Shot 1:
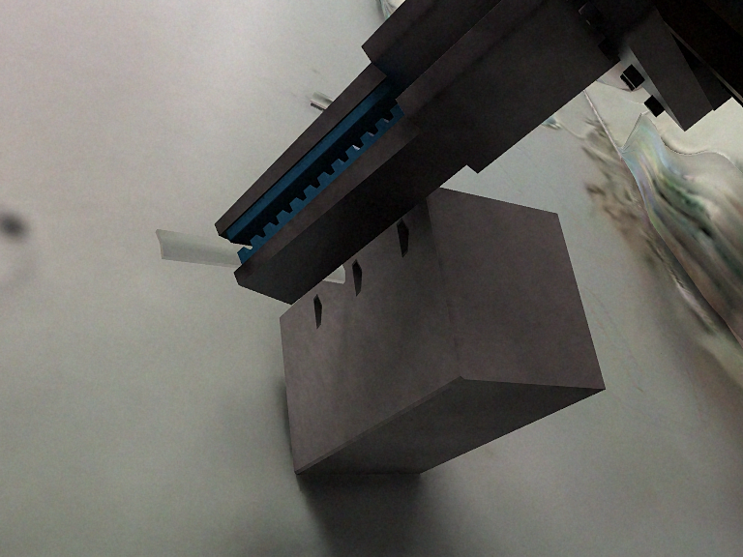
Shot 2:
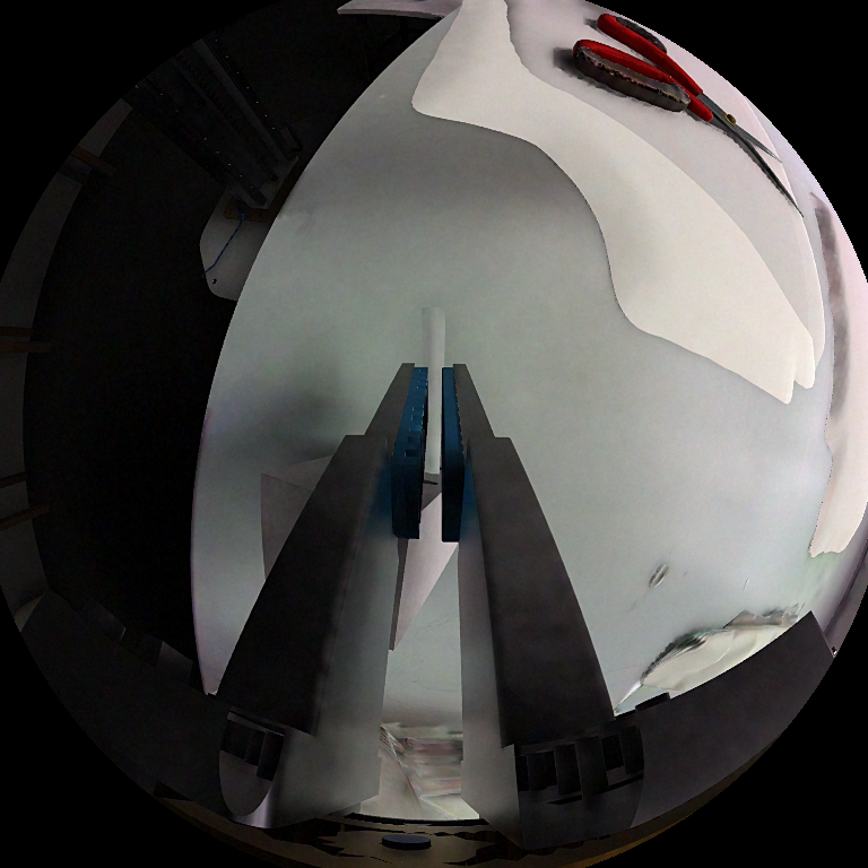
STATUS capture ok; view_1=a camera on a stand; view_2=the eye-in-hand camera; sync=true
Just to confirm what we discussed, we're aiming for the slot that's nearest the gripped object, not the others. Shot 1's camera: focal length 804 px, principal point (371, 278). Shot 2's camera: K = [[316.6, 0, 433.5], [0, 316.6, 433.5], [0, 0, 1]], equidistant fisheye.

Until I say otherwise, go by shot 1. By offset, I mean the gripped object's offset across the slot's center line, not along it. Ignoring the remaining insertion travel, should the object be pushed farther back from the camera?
No.

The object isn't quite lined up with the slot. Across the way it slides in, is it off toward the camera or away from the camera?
away

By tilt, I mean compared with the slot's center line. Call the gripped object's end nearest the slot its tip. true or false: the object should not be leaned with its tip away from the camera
true

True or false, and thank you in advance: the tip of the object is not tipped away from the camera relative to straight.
False

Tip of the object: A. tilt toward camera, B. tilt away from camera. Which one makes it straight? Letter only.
A
